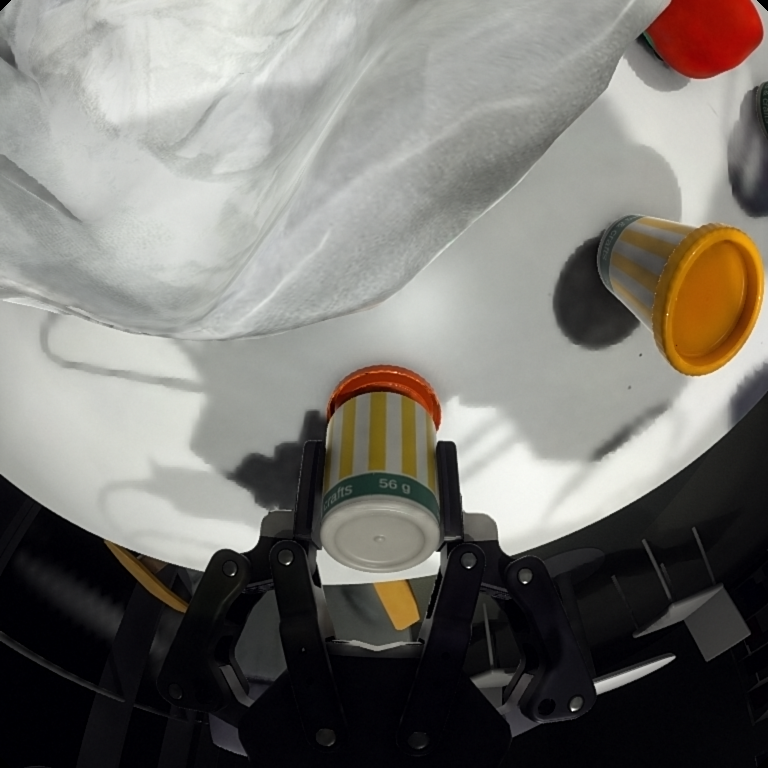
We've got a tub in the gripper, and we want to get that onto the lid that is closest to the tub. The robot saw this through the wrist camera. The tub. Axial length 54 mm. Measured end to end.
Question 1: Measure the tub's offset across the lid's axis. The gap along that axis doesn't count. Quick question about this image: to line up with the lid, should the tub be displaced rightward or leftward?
It should be displaced rightward.
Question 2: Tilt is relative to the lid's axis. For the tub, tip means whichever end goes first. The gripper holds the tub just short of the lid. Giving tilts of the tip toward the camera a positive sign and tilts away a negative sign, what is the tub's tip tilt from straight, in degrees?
-4°
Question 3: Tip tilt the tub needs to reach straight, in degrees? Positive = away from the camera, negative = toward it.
-4°
